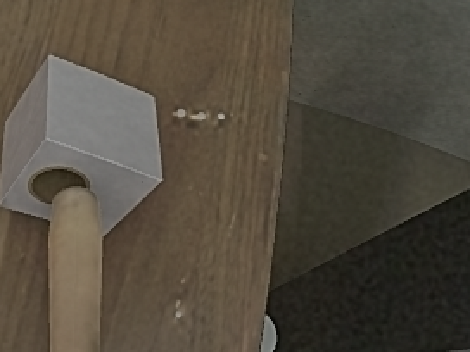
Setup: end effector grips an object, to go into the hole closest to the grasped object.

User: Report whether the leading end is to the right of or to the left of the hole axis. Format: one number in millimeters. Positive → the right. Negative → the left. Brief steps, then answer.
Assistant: Leading end at (76, 196), hole at (58, 186)
Gap along the axis ≈ 1.5 mm
Pushed straight in, it lands at (76, 193)
Its miss has a component of 17.4 px to the right
Scale that way ≈ 3.12 px/mm
Offset = 17.4 / 3.12 = 5.6 mm
Answer: +5.6
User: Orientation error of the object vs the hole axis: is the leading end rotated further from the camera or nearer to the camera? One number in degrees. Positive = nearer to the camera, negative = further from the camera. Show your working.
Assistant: If it were straight, the object would be seen about 52° from end-on
It's seen about 53° from end-on
Its back end leans 53 - 52 = 1° further from the camera, so its leading end points nearer to the camera
Answer: +1
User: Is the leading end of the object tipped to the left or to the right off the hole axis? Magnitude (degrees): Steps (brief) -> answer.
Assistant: Leading end at (76, 196)
30 mm back along its center line: (75, 275)
If it were straight, that would be at (76, 274)
The difference has a component of 0.6 px to the left
At about 3.34 px/mm, that's 0.6 / 3.34 = 0.2 mm
Its back end leans asin(0.2 / 30) = 0° that way
Answer: 0°
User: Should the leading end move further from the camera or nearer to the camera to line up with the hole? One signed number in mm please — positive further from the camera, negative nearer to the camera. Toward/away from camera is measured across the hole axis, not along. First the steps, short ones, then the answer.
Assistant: Leading end at (76, 196), hole at (58, 186)
Gap along the axis ≈ 1.5 mm
Pushed straight in, it lands at (76, 193)
Its miss has a component of 6.6 px further from the camera
Scale that way ≈ 1.91 px/mm
Offset = 6.6 / 1.91 = 3.5 mm
Answer: -3.5
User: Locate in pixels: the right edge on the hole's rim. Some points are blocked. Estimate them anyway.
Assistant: (86, 186)
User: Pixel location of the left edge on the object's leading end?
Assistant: (54, 196)
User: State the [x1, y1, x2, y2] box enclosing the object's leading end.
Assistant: [54, 183, 97, 208]
